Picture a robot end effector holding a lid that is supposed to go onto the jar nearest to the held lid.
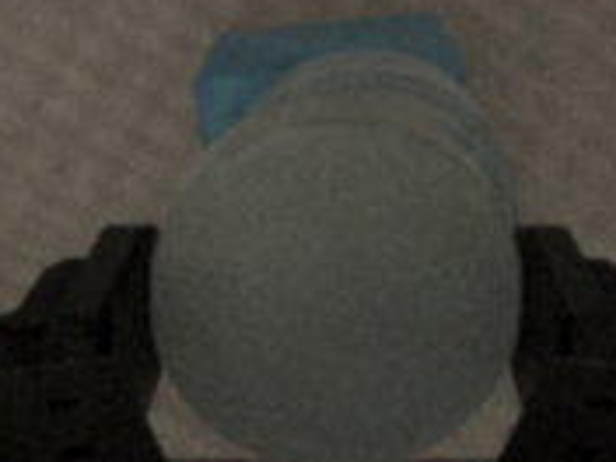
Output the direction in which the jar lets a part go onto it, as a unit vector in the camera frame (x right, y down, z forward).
[-0.02, -0.28, 0.96]

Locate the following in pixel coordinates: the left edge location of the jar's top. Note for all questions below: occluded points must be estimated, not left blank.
(226, 259)

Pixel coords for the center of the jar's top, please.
(371, 248)

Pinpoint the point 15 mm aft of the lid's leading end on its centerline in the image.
(336, 296)

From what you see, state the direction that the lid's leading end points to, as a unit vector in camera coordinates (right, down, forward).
[-0.02, -0.28, 0.96]

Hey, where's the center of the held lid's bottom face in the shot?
(335, 261)

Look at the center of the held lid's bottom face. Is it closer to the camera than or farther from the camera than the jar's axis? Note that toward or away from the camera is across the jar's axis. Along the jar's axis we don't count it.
closer

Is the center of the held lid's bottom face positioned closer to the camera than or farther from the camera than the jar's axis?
closer

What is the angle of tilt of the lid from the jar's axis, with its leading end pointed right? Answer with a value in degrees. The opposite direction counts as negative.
0.2

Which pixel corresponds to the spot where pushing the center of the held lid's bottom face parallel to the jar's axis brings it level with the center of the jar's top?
(334, 235)

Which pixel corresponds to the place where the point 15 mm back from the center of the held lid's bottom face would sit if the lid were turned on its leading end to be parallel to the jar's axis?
(336, 296)

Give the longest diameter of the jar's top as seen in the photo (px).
288 px

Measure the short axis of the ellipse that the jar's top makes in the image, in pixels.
270 px

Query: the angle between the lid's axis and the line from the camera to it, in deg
18.7°
